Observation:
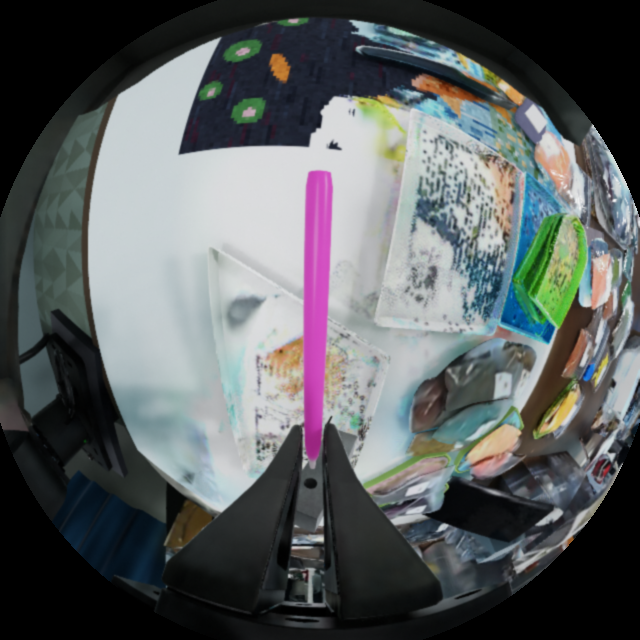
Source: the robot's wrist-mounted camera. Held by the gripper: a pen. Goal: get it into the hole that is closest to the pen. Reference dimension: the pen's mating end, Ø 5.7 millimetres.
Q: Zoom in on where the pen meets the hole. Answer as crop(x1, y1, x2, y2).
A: crop(250, 410, 350, 510)
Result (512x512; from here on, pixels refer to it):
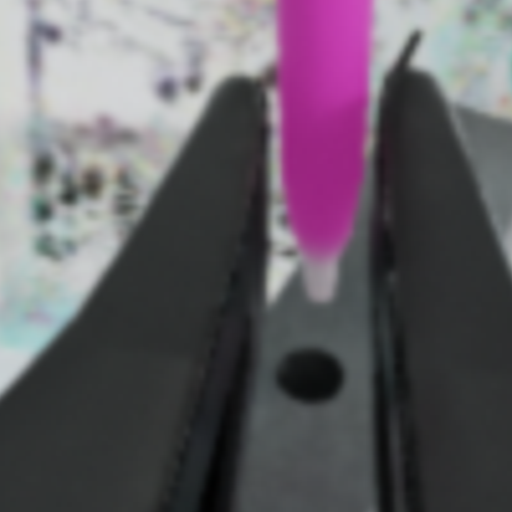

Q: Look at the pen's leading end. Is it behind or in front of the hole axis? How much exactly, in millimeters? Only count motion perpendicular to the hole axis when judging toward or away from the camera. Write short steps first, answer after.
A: Leading end at [319, 290], hole at [310, 375]
Gap along the axis ≈ 9.7 mm
Pushed straight in, it lands at [314, 342]
Its miss has a component of 32.8 px away from the viewer
Scale that way ≈ 7.6 px/mm
Offset = 32.8 / 7.6 = 4.3 mm
Answer: behind, 4.3 mm

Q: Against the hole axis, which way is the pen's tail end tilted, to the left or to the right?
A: left

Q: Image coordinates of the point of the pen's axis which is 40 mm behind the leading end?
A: [324, 24]

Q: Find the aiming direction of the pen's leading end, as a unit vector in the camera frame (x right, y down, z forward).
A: [-0.03, 0.92, 0.39]

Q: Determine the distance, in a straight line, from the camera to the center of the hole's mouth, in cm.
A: 12.9 cm
